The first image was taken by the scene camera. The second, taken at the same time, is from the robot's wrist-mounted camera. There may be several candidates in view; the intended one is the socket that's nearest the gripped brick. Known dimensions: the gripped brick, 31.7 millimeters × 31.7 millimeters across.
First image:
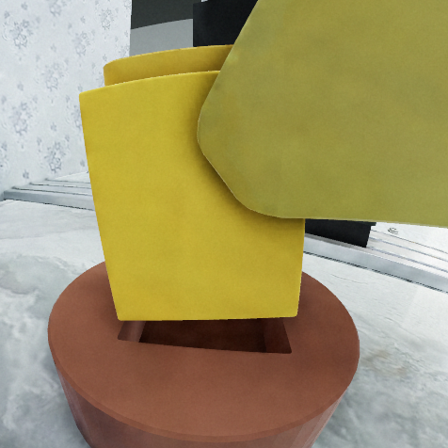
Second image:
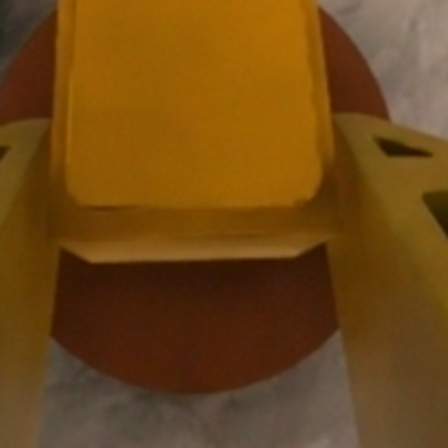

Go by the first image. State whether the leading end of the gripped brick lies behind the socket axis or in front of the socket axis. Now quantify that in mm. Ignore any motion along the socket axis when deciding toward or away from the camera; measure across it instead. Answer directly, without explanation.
0.2 mm behind
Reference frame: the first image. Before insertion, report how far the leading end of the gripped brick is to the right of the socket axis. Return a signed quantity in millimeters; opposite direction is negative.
-0.2
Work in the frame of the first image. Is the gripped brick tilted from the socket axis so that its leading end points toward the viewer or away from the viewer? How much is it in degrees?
1 degree toward
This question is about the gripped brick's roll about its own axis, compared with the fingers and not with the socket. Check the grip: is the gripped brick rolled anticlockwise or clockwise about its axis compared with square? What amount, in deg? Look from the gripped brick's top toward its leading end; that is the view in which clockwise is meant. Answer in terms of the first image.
1 degree anticlockwise
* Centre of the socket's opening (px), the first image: (207, 300)
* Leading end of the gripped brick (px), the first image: (208, 278)
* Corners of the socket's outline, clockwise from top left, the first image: (150, 264), (267, 274), (292, 353), (116, 339)
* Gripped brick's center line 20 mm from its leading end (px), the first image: (202, 185)
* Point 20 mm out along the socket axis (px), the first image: (214, 214)
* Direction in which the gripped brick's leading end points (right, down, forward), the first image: [0.09, 0.89, 0.44]
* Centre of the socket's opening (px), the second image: (189, 155)
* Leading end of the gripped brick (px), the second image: (189, 152)
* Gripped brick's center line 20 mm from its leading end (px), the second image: (190, 125)
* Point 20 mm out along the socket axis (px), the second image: (187, 148)
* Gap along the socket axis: 5.6 mm
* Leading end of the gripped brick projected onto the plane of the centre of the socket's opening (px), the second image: (190, 154)
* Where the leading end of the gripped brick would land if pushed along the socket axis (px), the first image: (206, 300)
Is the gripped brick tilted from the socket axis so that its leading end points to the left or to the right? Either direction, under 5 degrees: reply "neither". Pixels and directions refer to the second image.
neither
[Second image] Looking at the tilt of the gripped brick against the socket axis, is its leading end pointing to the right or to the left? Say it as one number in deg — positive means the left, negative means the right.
+1
